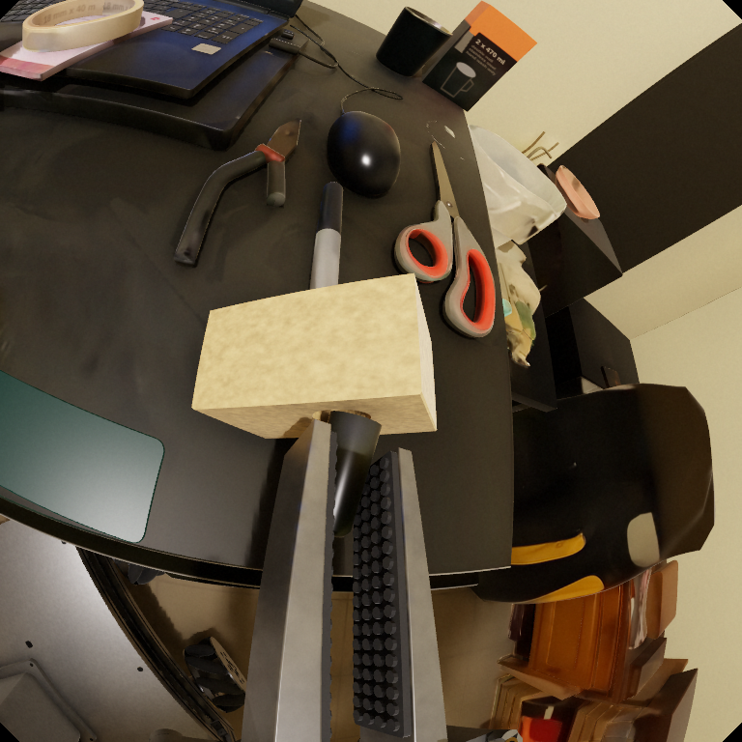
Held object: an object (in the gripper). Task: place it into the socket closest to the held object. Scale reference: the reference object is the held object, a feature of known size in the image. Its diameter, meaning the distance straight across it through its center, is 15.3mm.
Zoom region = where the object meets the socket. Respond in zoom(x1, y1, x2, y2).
zoom(290, 370, 450, 530)
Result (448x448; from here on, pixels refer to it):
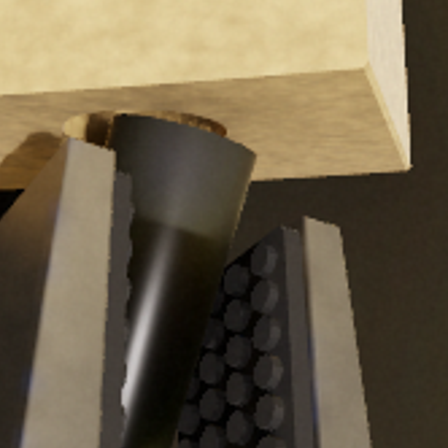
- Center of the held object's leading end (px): [184, 137]
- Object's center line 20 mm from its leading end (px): [132, 325]
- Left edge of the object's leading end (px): [113, 117]
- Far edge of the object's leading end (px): [184, 149]
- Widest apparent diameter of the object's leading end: 149 px
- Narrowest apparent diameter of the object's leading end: 24 px
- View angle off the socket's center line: 76°
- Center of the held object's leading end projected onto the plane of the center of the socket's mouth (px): [185, 117]
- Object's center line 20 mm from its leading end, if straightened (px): [182, 332]
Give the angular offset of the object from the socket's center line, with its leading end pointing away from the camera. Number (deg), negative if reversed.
-4
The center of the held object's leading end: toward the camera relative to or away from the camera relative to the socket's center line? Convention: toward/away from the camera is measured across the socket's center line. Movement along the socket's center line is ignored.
Toward
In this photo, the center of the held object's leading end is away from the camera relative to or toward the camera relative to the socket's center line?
Toward
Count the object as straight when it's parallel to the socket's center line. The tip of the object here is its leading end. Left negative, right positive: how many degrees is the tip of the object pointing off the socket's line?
14°
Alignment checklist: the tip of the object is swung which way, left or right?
right
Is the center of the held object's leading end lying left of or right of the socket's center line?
Right
